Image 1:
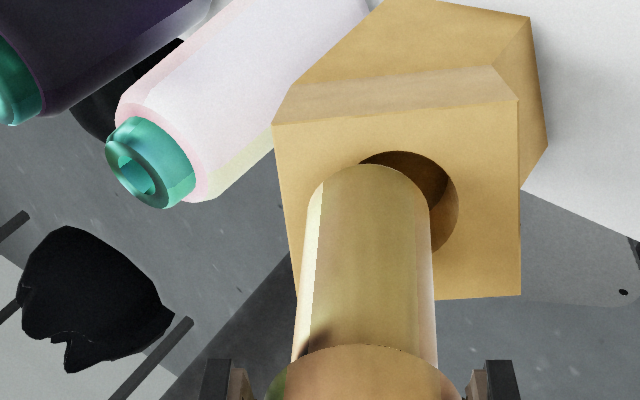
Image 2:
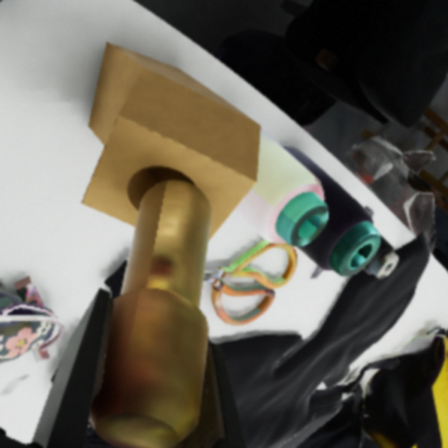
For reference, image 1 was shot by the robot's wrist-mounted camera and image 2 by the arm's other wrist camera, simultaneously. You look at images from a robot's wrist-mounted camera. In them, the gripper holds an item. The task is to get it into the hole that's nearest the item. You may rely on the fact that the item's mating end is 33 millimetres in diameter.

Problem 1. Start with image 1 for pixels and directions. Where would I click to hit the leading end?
(368, 213)
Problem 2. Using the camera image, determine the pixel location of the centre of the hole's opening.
(396, 209)
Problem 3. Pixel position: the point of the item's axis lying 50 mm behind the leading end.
(364, 341)
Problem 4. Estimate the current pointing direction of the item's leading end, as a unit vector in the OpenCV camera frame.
[0.07, -0.53, 0.85]
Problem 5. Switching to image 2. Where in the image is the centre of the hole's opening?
(163, 195)
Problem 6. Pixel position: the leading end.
(176, 208)
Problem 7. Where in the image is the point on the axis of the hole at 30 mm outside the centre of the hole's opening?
(149, 242)
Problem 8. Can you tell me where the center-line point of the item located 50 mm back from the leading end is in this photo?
(163, 283)
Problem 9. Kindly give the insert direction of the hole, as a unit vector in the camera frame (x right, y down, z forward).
[0.21, -0.77, 0.60]
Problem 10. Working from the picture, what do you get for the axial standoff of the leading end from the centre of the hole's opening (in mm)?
3.3 mm
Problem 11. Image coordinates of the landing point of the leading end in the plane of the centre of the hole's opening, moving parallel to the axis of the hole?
(177, 204)
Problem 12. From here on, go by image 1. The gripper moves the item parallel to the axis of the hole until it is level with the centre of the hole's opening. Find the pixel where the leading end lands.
(368, 208)
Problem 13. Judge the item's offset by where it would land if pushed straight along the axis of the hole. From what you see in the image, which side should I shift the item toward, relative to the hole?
The right
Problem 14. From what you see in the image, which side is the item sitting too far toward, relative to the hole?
The left
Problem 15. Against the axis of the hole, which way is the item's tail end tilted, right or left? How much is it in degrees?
left, 0.3 degrees
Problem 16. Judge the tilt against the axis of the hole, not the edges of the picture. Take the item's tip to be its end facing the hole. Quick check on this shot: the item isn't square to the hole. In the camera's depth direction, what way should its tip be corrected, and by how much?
Away from the camera, 9.6°
